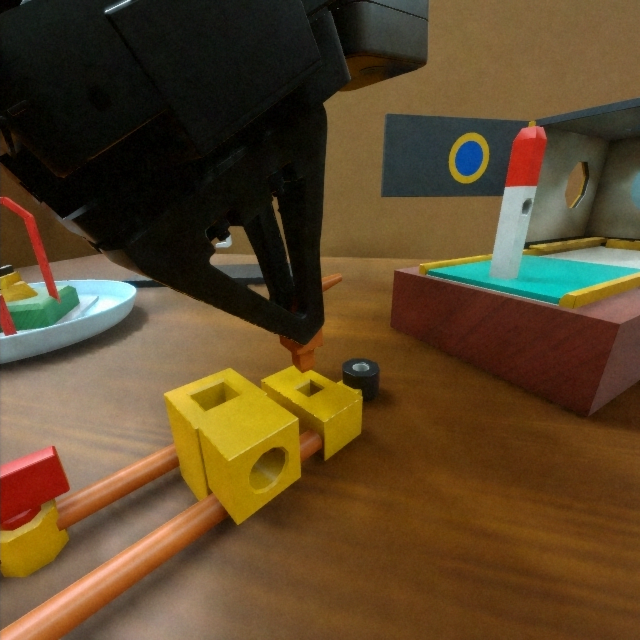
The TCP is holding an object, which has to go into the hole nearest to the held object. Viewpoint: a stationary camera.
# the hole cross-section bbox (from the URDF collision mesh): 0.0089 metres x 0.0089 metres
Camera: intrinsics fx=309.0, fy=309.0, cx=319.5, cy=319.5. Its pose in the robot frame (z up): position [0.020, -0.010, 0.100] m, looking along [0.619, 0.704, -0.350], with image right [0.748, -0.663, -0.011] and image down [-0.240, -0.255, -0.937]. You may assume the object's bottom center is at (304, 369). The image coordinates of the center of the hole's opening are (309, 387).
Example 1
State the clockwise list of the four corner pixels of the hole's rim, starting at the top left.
(294, 387), (309, 380), (324, 387), (308, 396)
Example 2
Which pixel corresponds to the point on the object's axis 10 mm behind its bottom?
(302, 350)
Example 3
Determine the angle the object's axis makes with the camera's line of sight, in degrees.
57°
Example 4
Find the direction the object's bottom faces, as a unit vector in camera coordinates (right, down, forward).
[0.07, 0.91, 0.41]
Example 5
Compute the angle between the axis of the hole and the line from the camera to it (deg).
57°
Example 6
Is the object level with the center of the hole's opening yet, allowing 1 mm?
No
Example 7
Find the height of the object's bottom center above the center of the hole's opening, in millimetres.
6.1 mm
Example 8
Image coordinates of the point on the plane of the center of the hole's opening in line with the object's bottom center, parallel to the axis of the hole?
(304, 380)
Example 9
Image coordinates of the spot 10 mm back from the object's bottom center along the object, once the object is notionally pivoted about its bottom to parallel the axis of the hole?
(303, 350)
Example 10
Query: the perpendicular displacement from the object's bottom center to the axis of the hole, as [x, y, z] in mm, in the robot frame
[-2.7, -6.6, 0.0]
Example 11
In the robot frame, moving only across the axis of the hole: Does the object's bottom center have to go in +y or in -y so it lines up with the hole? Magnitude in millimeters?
-y, 6.6 mm
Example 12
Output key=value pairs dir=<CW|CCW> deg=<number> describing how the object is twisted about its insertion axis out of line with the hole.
dir=CW deg=10
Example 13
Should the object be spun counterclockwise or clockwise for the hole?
Counterclockwise
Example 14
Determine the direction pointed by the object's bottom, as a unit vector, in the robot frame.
[0.09, 0.01, -1.00]
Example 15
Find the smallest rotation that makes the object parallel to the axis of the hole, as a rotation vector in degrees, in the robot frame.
[-1, 5, 0]
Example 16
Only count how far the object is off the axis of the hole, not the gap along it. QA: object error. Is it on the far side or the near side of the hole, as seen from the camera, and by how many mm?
Far side, 6.9 mm
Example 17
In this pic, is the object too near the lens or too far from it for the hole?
Too far
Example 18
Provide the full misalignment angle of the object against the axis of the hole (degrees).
5°
